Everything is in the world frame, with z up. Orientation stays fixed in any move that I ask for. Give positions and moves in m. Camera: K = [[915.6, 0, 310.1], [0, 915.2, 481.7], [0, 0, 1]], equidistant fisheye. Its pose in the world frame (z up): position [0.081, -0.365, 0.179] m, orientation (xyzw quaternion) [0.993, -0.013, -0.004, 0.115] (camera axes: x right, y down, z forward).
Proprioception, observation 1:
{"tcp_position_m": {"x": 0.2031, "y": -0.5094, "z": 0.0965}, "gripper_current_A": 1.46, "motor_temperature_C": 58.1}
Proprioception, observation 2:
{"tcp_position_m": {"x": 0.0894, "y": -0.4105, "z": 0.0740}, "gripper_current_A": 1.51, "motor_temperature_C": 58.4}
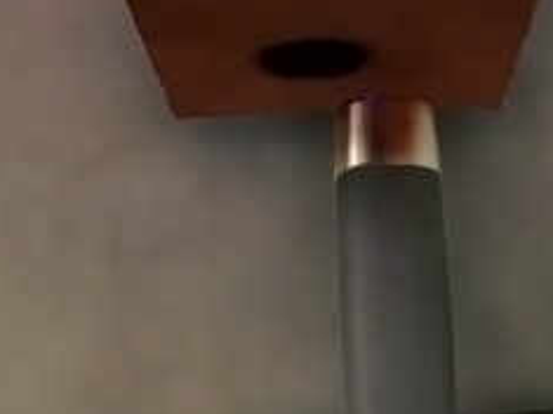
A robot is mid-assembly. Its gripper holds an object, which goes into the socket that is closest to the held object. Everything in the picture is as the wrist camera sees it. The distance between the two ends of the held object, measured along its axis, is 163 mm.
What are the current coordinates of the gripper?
{"x": 0.0894, "y": -0.4105, "z": 0.0740}

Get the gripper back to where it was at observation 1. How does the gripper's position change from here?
{"x": 0.1137, "y": -0.0989, "z": 0.0225}
